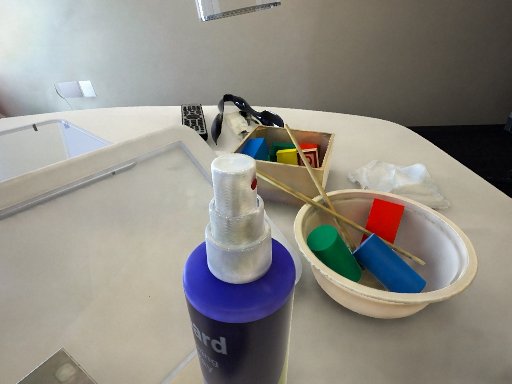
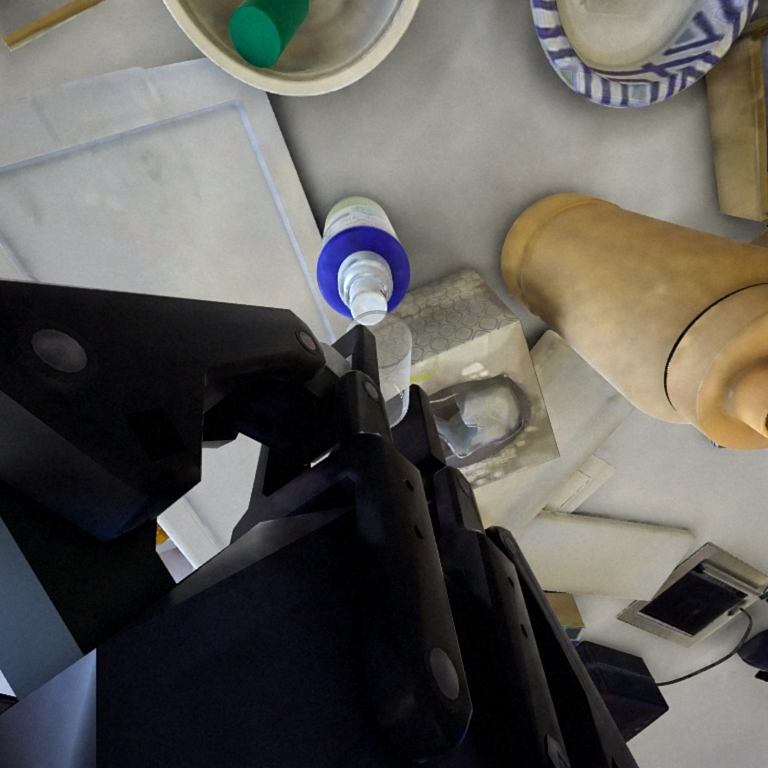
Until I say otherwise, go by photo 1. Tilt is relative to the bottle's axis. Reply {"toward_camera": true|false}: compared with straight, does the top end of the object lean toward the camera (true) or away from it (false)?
{"toward_camera": false}
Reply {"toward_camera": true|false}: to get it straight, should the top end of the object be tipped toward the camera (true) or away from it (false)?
{"toward_camera": true}
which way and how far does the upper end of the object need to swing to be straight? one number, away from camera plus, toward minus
-3.1°
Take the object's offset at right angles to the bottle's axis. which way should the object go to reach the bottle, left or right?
left
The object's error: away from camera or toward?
Away from the camera.
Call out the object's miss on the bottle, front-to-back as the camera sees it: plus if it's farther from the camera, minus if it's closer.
+1.1 mm
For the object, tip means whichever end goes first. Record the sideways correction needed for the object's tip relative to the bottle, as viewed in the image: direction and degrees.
Left, 9.5°
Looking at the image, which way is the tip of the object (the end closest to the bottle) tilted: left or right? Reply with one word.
right
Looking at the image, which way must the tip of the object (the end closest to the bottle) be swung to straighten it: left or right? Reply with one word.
left
